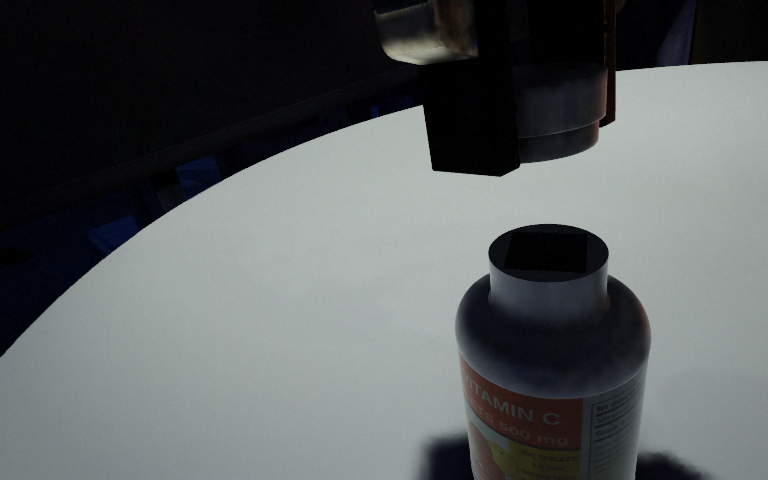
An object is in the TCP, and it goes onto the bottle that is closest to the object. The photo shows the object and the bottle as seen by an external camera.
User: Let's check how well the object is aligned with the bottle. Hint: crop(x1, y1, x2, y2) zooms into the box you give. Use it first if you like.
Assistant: crop(360, 0, 700, 340)
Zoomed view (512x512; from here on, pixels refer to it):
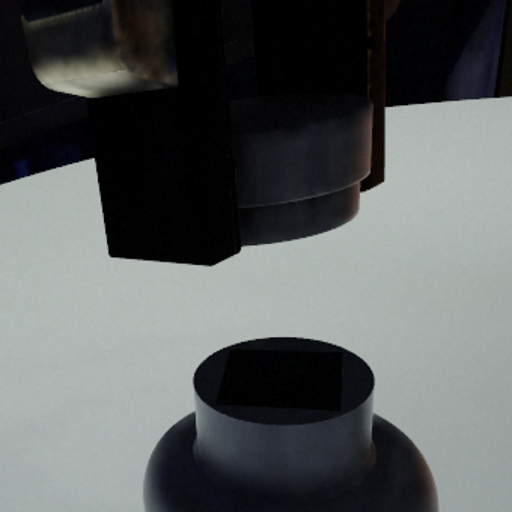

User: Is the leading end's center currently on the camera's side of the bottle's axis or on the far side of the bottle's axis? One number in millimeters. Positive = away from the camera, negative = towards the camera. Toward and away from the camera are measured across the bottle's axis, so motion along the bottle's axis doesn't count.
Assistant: +5.0

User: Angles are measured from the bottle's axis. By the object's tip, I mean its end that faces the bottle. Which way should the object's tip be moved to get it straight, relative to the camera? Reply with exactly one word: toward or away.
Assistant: away

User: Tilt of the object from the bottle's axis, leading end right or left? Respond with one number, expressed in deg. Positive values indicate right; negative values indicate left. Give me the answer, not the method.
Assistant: 0.0
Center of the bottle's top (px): (280, 376)
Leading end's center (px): (246, 214)
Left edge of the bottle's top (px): (192, 378)
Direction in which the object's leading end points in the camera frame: [0.15, 0.90, 0.41]
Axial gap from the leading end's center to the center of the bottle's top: 30.1 mm
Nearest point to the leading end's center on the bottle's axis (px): (278, 221)
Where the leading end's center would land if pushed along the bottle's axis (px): (250, 364)
